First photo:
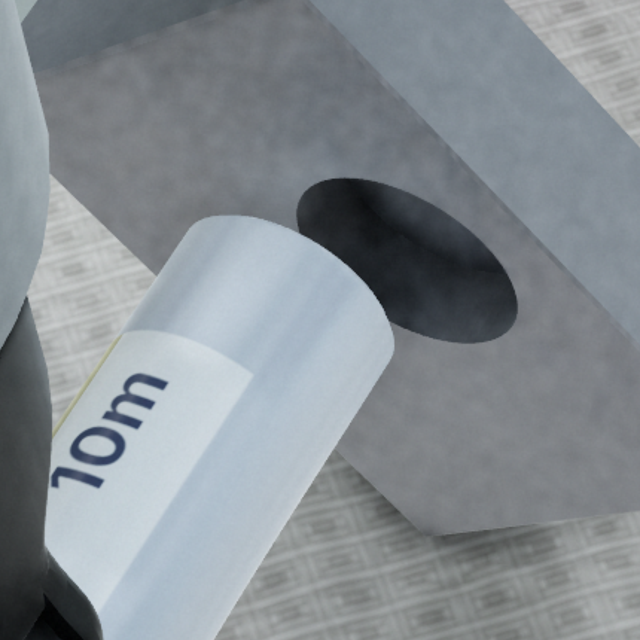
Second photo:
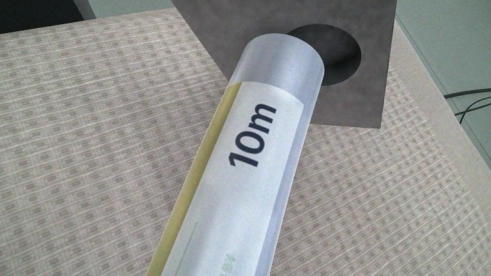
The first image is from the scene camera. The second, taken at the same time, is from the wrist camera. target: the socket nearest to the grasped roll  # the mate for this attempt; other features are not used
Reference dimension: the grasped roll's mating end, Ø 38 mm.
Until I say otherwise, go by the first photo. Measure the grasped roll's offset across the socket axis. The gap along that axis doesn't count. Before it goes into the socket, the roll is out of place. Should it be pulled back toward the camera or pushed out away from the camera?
Pulled back

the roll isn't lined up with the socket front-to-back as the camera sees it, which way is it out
back, away from the camera

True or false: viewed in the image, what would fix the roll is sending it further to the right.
True

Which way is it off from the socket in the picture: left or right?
Left

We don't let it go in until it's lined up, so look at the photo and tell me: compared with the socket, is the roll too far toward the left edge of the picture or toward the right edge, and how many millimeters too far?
Toward the left edge, 13.1 mm
